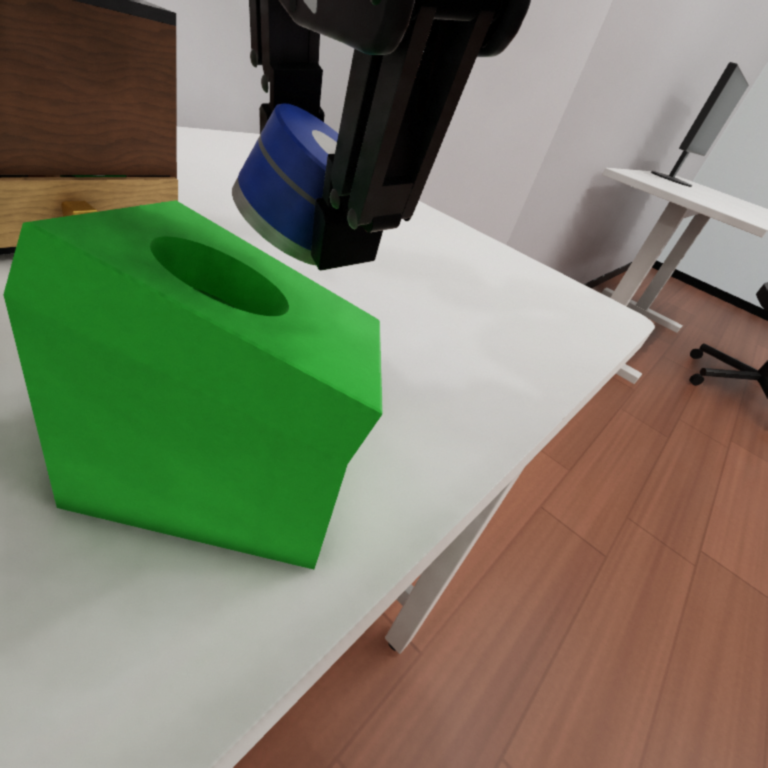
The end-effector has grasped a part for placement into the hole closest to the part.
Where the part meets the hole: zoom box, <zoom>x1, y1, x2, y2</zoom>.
<zoom>140, 60, 430, 350</zoom>
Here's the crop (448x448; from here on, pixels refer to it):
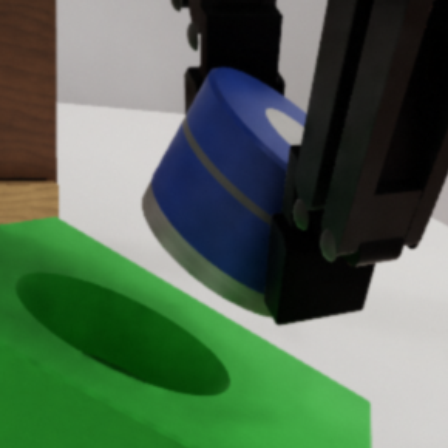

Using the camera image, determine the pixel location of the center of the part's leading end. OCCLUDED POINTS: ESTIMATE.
(228, 252)

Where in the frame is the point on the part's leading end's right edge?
(303, 305)

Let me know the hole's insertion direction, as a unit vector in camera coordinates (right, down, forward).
[-0.52, 0.78, 0.35]

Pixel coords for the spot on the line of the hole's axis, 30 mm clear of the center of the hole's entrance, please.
(195, 194)

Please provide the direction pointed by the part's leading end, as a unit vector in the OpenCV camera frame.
[-0.62, 0.59, 0.51]

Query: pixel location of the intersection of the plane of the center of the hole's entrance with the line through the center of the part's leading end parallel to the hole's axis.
(181, 345)

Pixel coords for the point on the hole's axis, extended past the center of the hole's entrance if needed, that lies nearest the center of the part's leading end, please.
(178, 232)

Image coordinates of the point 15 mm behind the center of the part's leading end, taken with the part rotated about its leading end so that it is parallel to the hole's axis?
(262, 184)

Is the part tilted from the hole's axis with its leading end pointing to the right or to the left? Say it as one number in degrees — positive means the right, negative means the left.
-6

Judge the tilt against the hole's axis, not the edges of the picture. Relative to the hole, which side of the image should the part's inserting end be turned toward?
Right

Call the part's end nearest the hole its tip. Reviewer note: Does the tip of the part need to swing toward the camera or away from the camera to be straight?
The tip needs to swing 14° toward the camera.

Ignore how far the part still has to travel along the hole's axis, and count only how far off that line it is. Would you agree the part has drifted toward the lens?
No

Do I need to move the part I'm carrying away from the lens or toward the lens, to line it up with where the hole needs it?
I need to move it toward the lens.
